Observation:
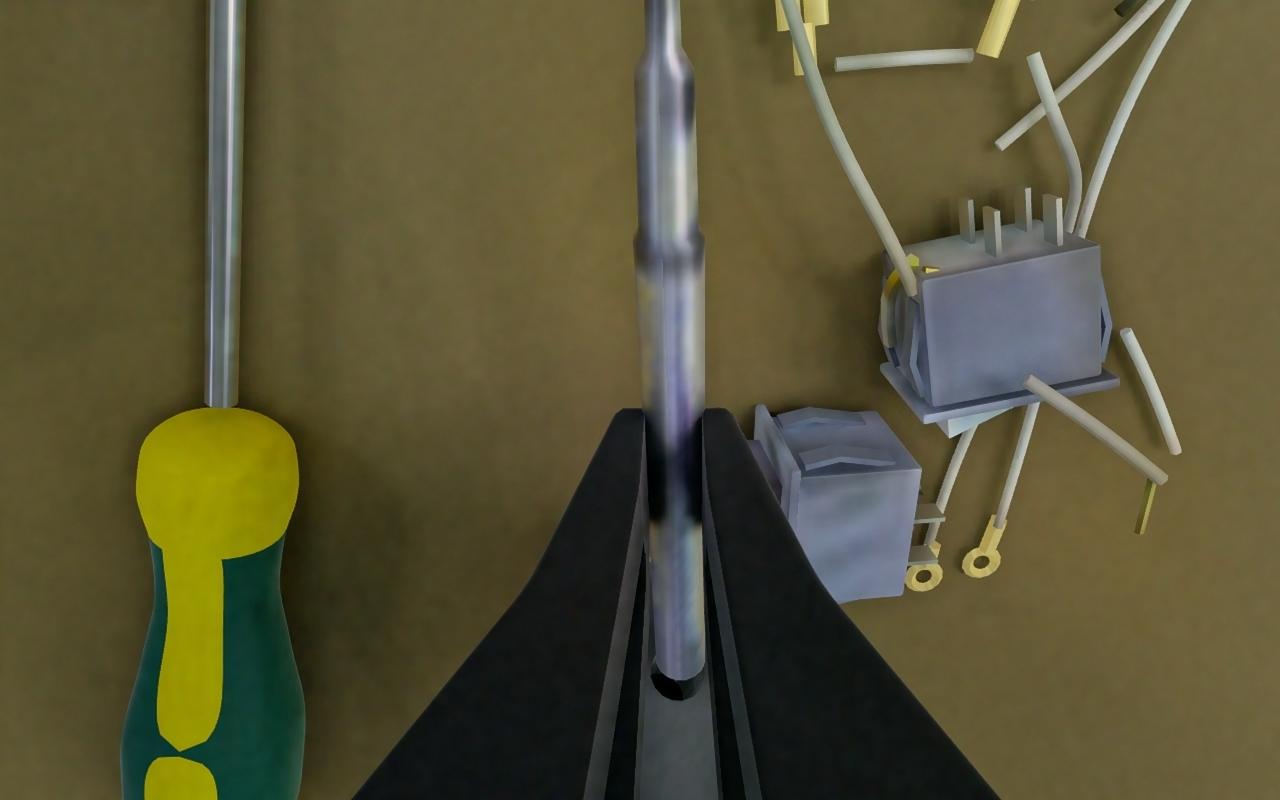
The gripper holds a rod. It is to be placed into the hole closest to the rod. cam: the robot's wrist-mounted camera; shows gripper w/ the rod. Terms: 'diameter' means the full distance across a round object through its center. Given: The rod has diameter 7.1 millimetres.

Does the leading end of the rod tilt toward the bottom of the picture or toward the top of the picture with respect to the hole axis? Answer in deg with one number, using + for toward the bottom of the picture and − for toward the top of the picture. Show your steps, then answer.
Leading end at [680, 662]
50 mm back along its center line: [673, 390]
If it were straight, that would be at [766, 540]
The difference has a component of 163.8 px toward the top of the picture
At about 8.61 px/mm, that's 163.8 / 8.61 = 19.0 mm
Its tail end leans asin(19.0 / 50) = 22° that way, so its leading end points toward the bottom of the picture
Answer: 22

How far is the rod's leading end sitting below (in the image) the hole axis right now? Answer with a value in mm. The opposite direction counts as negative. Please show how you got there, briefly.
Leading end at [680, 662], hole at [677, 672]
Gap along the axis ≈ 4.7 mm
Pushed straight in, it lands at [675, 670]
Its miss has a component of 2.1 px toward the top of the picture
Scale that way ≈ 6.75 px/mm
Offset = 2.1 / 6.75 = 0.3 mm
Answer: -0.3

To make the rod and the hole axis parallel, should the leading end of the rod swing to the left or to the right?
Left

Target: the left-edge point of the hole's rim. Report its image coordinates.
[650, 671]
